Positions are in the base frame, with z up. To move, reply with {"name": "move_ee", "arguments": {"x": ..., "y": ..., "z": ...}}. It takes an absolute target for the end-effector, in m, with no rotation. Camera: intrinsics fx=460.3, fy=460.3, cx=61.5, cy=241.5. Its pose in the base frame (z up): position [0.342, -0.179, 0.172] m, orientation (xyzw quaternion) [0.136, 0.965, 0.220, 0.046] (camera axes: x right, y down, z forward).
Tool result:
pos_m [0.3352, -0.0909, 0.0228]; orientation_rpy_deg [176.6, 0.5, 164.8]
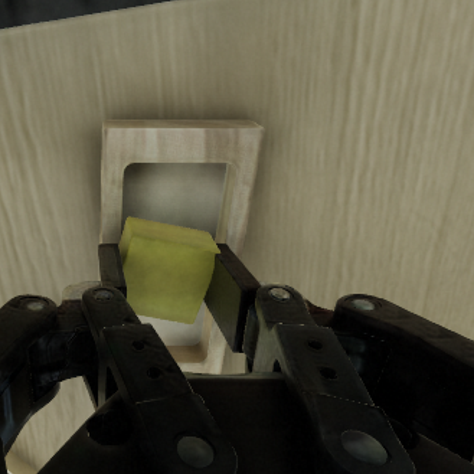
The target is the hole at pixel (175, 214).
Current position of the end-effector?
[0.3352, -0.0909, 0.0228]

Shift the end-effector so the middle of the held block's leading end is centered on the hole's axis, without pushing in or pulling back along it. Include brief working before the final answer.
Now at [0.3352, -0.0909, 0.0228]
Move by [-0.0105, -0.0150, 0.0000]
x: 0.3352 - 0.0105 = 0.3247
y: -0.0909 - 0.0150 = -0.1059
z: 0.0228 + 0.0000 = 0.0228
=> {"name": "move_ee", "arguments": {"x": 0.3247, "y": -0.1059, "z": 0.0228}}

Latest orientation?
[176.6, 0.5, 164.8]
